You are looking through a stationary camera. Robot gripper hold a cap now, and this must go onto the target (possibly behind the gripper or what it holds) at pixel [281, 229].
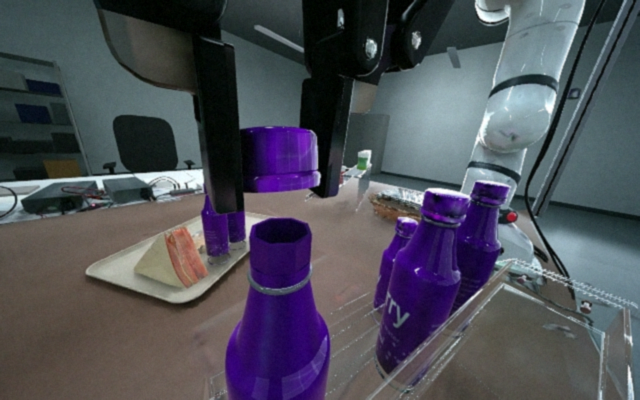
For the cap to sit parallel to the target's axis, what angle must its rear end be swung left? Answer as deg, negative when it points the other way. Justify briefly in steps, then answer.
Bottom at (278, 185)
10 mm back along its center line: (275, 155)
If it were straight, that would be at (278, 156)
The difference has a component of 2.7 px left
At about 3.08 px/mm, that's 2.7 / 3.08 = 0.9 mm
Its rear end leans asin(0.9 / 10) = 5° that way, so its bottom points right
Answer: -5
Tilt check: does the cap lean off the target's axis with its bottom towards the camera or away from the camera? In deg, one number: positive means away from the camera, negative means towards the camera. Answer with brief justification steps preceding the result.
If it were straight, the cap would be seen about 76° from end-on
It's seen about 83° from end-on
Its rear end leans 83 - 76 = 7° away from the camera, so its bottom points towards the camera
Answer: -7
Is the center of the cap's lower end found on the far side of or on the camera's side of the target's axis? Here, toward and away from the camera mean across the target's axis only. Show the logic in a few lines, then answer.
Bottom at (278, 185), target at (281, 229)
Gap along the axis ≈ 18.1 mm
Pushed straight on, it lands at (278, 232)
Its miss has a component of 2.3 px towards the camera
Scale that way ≈ 1.23 px/mm
Offset = 2.3 / 1.23 = 1.9 mm
Answer: camera's side
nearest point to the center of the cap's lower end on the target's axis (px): (281, 184)
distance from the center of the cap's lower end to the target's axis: 2.2 mm
